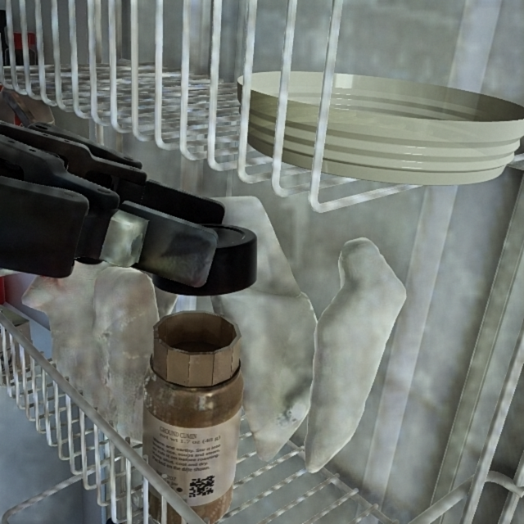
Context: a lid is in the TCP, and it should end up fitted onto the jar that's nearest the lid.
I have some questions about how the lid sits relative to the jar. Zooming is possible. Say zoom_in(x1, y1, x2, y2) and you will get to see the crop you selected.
zoom_in(110, 210, 310, 410)
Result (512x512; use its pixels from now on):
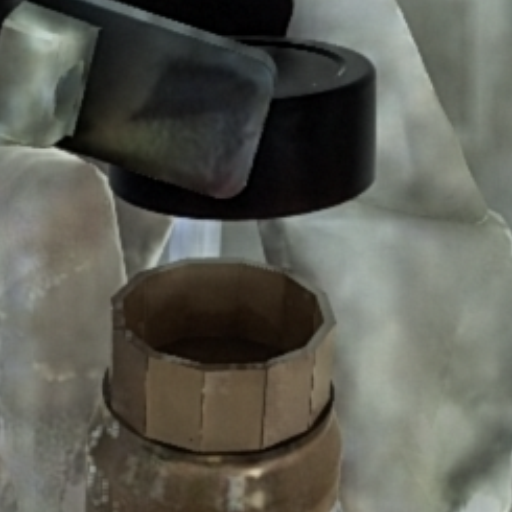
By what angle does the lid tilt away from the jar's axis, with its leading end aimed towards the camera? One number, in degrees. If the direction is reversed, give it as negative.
7.2
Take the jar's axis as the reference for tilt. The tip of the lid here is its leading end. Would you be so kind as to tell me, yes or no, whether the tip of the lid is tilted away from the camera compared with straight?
No
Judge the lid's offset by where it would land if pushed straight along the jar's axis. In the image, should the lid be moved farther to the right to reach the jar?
No
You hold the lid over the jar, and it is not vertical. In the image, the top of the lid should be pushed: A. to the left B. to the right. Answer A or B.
B
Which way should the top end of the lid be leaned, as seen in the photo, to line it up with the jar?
Right
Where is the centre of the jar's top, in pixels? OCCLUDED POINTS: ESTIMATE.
(223, 309)
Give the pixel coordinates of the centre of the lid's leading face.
(243, 174)
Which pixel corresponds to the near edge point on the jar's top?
(219, 371)
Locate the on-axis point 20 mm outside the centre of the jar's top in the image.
(230, 206)
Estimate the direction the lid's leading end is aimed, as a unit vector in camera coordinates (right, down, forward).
[0.00, 0.96, 0.29]
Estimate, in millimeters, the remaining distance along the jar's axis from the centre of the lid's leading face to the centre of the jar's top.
26.5 mm
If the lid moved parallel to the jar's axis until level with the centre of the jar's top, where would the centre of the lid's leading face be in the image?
(233, 312)
